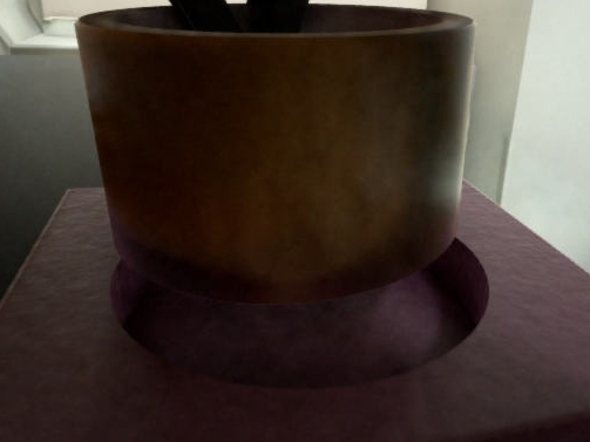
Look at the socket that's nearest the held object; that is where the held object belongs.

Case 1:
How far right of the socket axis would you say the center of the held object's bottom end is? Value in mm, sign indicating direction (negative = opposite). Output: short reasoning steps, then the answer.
Lower end at [292, 210], socket at [306, 261]
Gap along the axis ≈ 7.3 mm
Pushed straight in, it lands at [292, 236]
Its miss has a component of 15.3 px left
Scale that way ≈ 4.05 px/mm
Offset = 15.3 / 4.05 = 3.8 mm
Answer: -3.8
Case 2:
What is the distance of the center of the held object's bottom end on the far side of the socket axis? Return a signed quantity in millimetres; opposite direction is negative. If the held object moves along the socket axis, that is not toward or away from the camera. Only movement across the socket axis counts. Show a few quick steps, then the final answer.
Lower end at [292, 210], socket at [306, 261]
Gap along the axis ≈ 7.3 mm
Pushed straight in, it lands at [292, 236]
Its miss has a component of 25.4 px away from the camera
Scale that way ≈ 1.86 px/mm
Offset = 25.4 / 1.86 = 13.7 mm
Answer: +13.7
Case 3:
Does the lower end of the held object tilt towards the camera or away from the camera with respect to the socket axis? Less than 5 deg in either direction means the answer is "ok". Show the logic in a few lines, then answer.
Lower end at [292, 210]
30 mm back along its center line: [288, 94]
If it were straight, that would be at [294, 93]
The difference has a component of 0.7 px towards the camera
At about 0.82 px/mm, that's 0.7 / 0.82 = 0.9 mm
Its top leans asin(0.9 / 30) = 2° that way, so its lower end points away from the camera
Answer: ok
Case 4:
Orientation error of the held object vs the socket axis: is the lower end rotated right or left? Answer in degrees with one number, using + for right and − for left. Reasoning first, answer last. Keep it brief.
Lower end at [292, 210]
30 mm back along its center line: [288, 94]
If it were straight, that would be at [294, 93]
The difference has a component of 6.0 px left
At about 4.3 px/mm, that's 6.0 / 4.3 = 1.4 mm
Its top leans asin(1.4 / 30) = 3° that way, so its lower end points right
Answer: +3
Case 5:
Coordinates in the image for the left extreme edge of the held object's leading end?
[122, 215]
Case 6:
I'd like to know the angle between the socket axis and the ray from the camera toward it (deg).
61 deg
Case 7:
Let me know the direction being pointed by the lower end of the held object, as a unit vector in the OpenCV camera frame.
[-0.02, 0.92, 0.38]
